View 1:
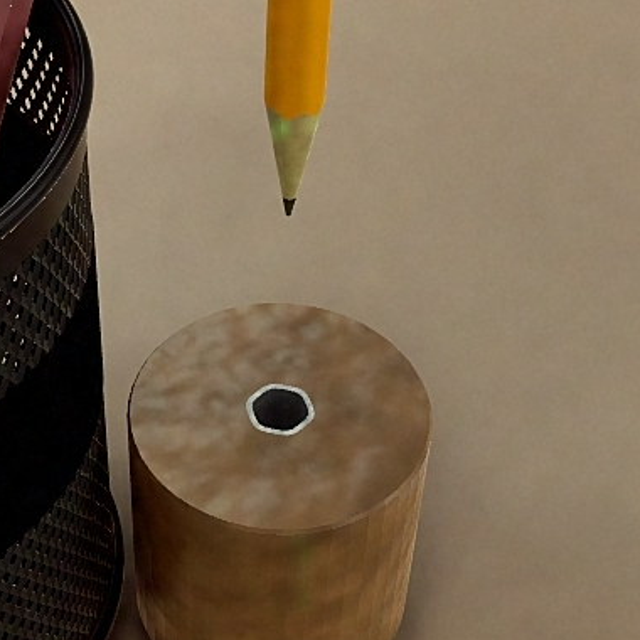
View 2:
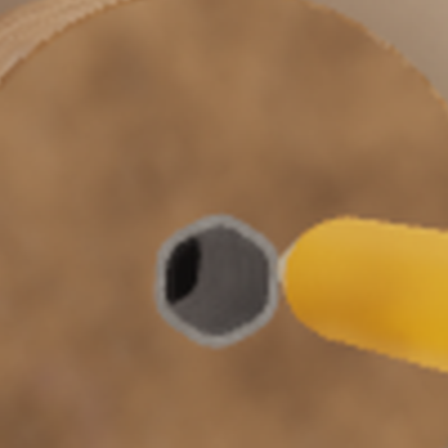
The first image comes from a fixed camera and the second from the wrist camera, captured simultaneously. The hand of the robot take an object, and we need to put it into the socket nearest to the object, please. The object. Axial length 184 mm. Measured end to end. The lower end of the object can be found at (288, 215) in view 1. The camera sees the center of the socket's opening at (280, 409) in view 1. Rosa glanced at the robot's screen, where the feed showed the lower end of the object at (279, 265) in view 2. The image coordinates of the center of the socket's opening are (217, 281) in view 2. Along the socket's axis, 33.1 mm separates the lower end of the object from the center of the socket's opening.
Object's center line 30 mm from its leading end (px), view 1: (298, 17)
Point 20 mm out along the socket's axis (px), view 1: (285, 309)
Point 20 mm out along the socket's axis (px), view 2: (277, 299)
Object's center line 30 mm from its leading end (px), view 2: (388, 288)
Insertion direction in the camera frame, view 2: [-0.21, -0.05, 0.98]
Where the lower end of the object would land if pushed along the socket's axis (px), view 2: (180, 238)
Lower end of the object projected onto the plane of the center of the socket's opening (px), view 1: (279, 387)
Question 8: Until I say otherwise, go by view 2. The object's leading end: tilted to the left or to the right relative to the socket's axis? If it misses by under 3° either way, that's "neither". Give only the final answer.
neither
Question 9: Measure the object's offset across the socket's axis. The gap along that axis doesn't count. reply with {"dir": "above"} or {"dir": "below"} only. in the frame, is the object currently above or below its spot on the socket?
{"dir": "above"}
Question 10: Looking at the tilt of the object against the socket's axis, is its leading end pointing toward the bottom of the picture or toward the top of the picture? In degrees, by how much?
Down, 1°
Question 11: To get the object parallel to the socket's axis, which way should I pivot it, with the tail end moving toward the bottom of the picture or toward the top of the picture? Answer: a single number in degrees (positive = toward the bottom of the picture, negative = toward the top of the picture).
+1
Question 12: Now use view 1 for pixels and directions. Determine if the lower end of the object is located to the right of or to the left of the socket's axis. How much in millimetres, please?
0 mm
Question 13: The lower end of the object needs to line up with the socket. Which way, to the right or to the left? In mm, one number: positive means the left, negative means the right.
0
